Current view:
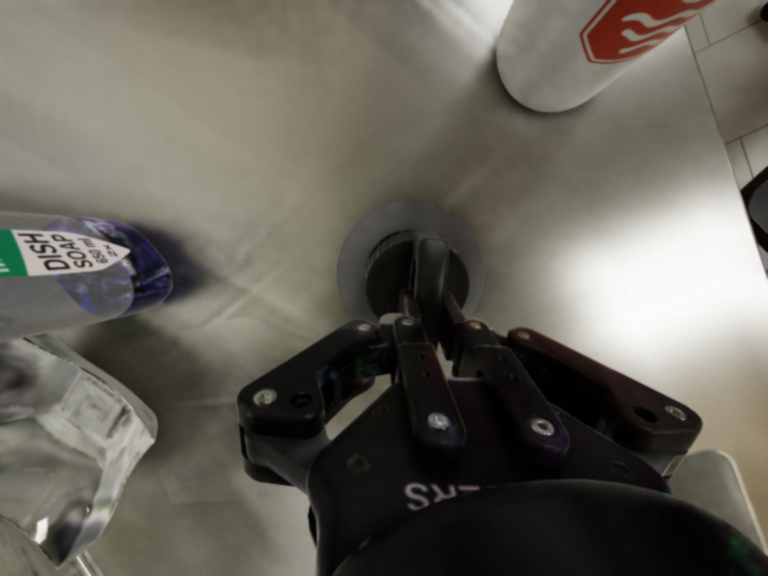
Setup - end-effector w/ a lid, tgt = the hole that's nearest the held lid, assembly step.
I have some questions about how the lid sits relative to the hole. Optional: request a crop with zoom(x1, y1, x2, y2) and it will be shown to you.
zoom(300, 210, 500, 410)
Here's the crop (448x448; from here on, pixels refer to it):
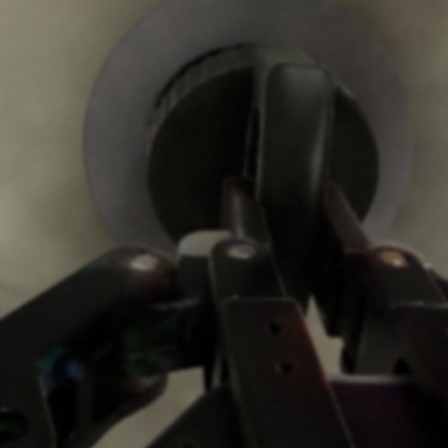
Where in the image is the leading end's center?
[255, 152]
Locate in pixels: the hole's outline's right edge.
[350, 149]
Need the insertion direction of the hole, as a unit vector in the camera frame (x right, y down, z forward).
[0.07, -0.15, 0.99]
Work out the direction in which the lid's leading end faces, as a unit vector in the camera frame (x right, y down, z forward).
[-0.02, -0.40, 0.91]
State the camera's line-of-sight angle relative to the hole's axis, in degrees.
7°
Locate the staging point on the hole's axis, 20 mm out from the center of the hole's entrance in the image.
[245, 156]
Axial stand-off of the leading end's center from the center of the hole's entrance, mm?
Can't tell exactly when looking along the axis: about 0 to 19 mm. A look from the side would settle it.
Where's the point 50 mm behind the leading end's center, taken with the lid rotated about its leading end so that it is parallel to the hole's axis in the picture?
[260, 176]
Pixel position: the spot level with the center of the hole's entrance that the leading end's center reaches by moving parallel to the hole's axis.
[254, 147]
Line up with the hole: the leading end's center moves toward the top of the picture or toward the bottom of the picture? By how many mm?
0 mm
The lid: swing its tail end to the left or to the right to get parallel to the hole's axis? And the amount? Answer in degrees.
left, 5°
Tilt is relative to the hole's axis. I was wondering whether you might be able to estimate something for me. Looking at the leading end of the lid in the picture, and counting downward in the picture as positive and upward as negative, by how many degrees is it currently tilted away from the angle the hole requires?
-15°
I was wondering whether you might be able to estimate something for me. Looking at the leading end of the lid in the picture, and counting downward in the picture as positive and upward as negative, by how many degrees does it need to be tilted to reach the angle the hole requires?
+15°
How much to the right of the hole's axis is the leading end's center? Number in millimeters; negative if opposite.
3
